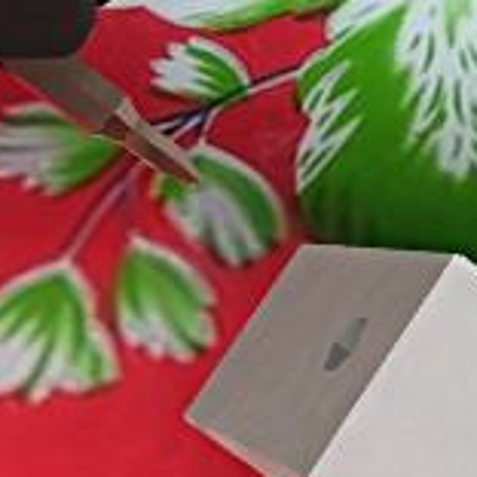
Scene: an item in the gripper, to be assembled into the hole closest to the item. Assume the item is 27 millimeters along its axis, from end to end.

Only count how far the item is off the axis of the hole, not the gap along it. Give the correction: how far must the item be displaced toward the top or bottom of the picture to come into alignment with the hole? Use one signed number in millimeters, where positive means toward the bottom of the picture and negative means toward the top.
+3.5 mm

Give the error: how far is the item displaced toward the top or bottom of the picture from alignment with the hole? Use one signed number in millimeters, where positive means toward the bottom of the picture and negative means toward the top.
-3.5 mm

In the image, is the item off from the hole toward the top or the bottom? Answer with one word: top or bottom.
top

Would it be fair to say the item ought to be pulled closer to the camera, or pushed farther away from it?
pushed

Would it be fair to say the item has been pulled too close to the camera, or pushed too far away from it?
pulled
